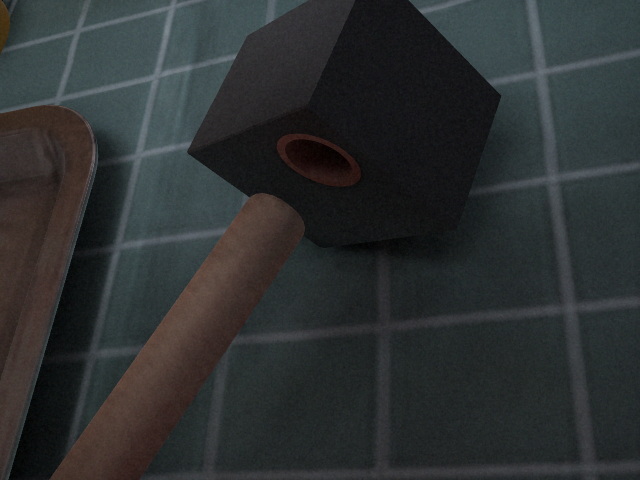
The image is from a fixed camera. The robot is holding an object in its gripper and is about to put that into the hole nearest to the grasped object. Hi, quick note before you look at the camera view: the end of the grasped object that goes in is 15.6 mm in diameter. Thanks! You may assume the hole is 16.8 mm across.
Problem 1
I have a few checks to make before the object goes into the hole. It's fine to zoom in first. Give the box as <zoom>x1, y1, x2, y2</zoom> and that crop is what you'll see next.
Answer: <zoom>100, 70, 420, 390</zoom>
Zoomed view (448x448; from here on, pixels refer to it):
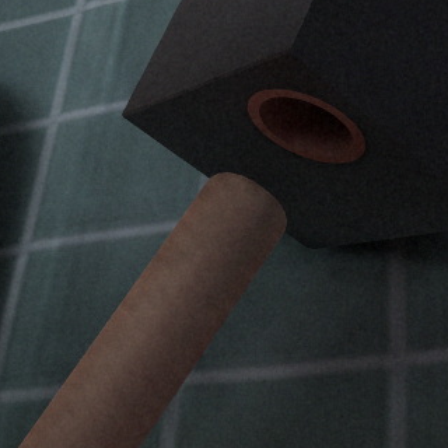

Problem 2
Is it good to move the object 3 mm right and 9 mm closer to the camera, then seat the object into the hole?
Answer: No. Tilt the object's rear end 10° right and 7° closer to the camera, pivoting on its leading end. Then make that move, and slide it straight in.
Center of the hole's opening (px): (305, 127)
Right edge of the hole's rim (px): (352, 148)
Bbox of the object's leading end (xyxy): [220, 166, 291, 218]
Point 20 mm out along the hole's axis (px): (261, 230)
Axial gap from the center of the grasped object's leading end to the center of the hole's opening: 11 mm
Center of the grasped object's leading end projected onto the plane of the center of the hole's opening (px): (278, 140)
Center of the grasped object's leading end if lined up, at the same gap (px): (282, 181)
